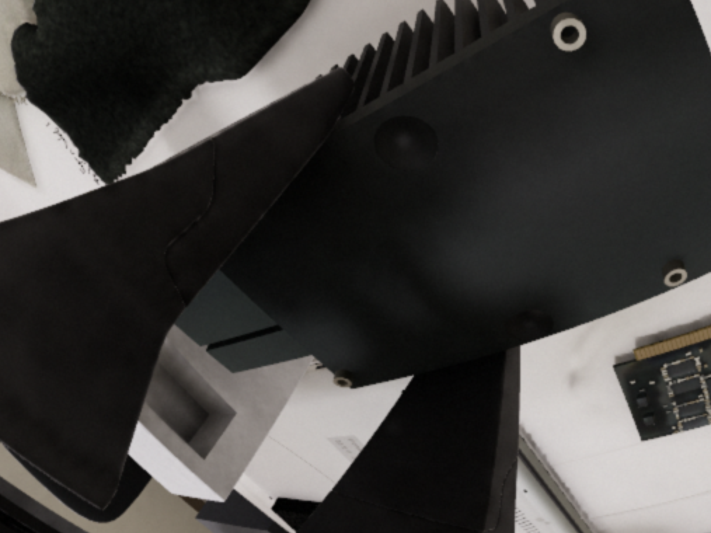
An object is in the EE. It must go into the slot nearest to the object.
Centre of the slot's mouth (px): (165, 379)
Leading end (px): (179, 290)
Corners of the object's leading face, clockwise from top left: (127, 202), (253, 323), (232, 373), (91, 248)
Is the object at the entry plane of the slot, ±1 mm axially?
No
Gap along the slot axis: 28.8 mm
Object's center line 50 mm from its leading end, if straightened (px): (298, 242)
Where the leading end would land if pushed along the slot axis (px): (134, 307)
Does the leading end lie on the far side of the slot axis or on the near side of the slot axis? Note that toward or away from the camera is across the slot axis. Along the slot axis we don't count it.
Near side
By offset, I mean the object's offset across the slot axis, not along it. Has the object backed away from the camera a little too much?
No
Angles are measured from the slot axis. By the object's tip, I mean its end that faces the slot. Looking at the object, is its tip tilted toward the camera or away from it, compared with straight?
toward
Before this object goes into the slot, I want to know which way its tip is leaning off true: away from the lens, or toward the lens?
Toward the lens
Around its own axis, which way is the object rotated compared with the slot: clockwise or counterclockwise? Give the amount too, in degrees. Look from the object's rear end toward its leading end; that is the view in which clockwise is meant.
Counterclockwise, 9.9 degrees
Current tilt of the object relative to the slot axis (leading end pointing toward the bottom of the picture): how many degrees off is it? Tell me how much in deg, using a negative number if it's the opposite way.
1.2
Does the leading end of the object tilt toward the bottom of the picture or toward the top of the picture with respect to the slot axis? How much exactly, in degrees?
Down, 1.2 degrees
